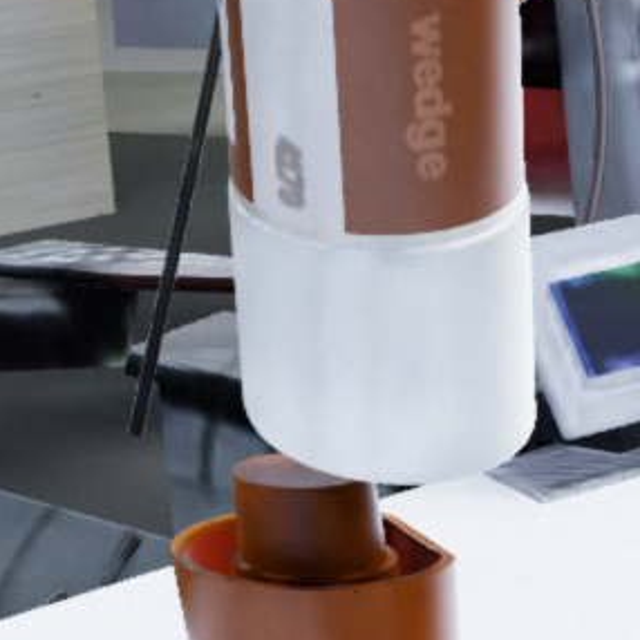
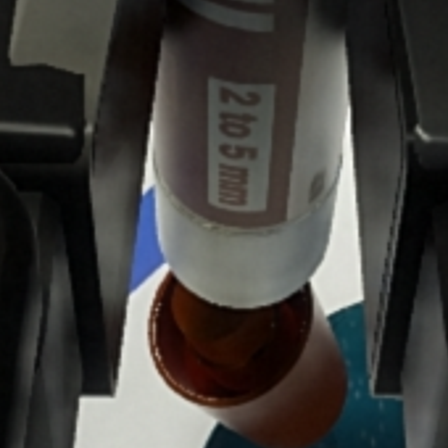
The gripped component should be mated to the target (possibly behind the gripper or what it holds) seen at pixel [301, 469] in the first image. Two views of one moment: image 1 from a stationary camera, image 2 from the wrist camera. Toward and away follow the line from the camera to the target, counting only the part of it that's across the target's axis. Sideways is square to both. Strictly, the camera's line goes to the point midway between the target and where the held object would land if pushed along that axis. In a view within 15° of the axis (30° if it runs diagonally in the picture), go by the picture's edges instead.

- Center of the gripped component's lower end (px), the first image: (385, 407)
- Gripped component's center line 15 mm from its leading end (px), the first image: (375, 204)
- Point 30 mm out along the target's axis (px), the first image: (249, 34)
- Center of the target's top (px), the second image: (213, 296)
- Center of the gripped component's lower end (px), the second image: (244, 222)
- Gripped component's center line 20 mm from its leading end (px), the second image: (248, 124)
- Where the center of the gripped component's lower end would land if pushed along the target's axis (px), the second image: (259, 243)
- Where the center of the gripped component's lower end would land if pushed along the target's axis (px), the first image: (395, 485)

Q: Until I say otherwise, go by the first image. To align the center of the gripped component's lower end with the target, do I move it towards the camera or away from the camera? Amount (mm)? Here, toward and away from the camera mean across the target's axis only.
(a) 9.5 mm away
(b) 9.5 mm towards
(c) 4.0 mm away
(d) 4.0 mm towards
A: c

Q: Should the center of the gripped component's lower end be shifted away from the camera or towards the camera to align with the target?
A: Away

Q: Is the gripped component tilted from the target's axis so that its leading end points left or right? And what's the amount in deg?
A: 3° left

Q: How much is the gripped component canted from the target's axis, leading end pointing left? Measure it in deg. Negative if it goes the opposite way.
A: +3

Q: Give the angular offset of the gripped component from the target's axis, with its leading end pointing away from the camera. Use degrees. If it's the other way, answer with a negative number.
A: +19

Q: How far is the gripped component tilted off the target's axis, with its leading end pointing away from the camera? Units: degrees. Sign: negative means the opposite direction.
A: +19
